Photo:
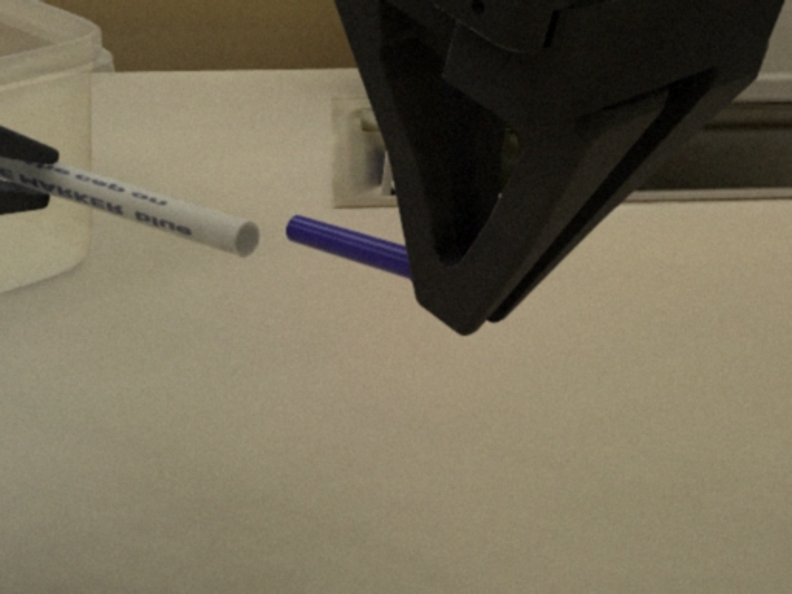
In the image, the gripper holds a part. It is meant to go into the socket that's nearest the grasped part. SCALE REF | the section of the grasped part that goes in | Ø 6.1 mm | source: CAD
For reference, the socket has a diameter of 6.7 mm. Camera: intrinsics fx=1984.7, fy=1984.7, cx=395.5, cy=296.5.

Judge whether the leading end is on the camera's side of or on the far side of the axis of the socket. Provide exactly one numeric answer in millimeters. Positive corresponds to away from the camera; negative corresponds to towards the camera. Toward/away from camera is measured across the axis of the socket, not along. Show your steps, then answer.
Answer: Leading end at (295, 228), socket at (246, 239)
Gap along the axis ≈ 15.1 mm
Pushed straight in, it lands at (246, 213)
Its miss has a component of 8.5 px towards the camera
Scale that way ≈ 3.03 px/mm
Offset = 8.5 / 3.03 = 2.8 mm
Final answer: -2.8

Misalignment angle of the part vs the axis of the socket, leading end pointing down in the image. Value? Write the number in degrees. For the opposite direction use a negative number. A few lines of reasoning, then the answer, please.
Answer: Leading end at (295, 228)
30 mm back along its center line: (397, 259)
If it were straight, that would be at (401, 261)
The difference has a component of 0.4 px up in the image
At about 4.85 px/mm, that's 0.4 / 4.85 = 0.1 mm
Its tail end leans asin(0.1 / 30) = 0° that way
Final answer: 0

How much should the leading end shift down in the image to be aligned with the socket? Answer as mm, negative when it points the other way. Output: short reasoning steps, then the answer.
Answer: Leading end at (295, 228), socket at (246, 239)
Gap along the axis ≈ 15.1 mm
Pushed straight in, it lands at (246, 213)
Its miss has a component of 24.9 px up in the image
Scale that way ≈ 4.53 px/mm
Offset = 24.9 / 4.53 = 5.5 mm
Final answer: +5.5
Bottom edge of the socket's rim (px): (242, 254)
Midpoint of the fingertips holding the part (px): (458, 311)
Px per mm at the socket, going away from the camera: 3.0
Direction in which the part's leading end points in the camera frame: [-0.73, -0.23, 0.64]
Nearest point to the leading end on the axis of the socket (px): (296, 255)
